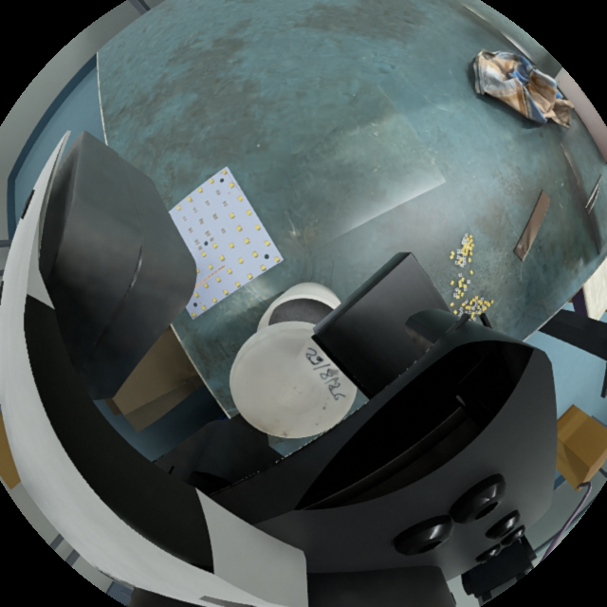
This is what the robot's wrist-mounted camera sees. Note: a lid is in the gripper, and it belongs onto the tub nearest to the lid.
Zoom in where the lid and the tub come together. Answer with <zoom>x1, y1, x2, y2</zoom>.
<zoom>180, 240, 440, 500</zoom>
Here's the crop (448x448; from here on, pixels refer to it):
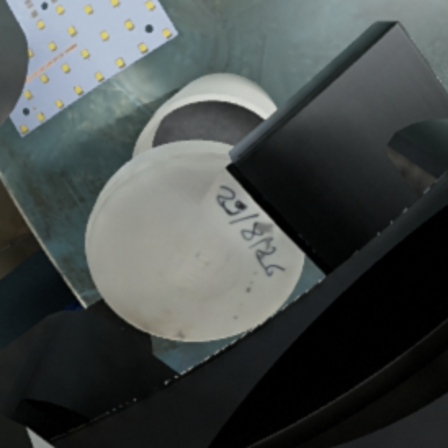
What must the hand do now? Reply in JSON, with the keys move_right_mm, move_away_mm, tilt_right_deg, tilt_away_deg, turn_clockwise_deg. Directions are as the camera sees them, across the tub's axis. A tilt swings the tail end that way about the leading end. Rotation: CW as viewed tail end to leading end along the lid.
{"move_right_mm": 1.1, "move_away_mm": -15.9, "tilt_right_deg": -9, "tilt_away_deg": -2, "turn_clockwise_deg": 0}
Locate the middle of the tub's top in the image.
[213, 177]
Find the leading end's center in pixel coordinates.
[195, 237]
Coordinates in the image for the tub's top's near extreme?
[231, 95]
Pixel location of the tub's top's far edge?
[196, 249]
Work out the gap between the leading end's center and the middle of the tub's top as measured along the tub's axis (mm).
11.6
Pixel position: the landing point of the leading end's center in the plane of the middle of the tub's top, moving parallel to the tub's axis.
[199, 220]
